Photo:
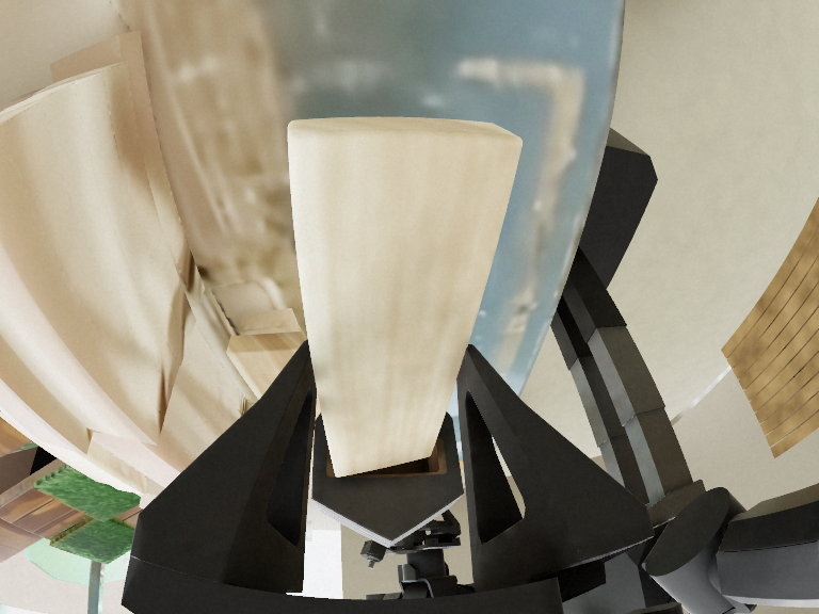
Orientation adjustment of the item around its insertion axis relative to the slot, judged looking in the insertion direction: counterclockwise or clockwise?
clockwise

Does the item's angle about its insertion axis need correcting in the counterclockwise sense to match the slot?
No.

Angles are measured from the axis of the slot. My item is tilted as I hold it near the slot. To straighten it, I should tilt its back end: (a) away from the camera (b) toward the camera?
b

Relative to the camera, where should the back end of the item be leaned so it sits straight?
Toward the camera

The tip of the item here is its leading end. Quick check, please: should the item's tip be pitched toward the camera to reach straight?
No

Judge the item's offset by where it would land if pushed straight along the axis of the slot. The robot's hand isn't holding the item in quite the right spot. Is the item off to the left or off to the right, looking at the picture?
It's off to the left.

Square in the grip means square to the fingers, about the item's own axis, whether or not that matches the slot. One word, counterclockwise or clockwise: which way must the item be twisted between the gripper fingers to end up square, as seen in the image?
clockwise
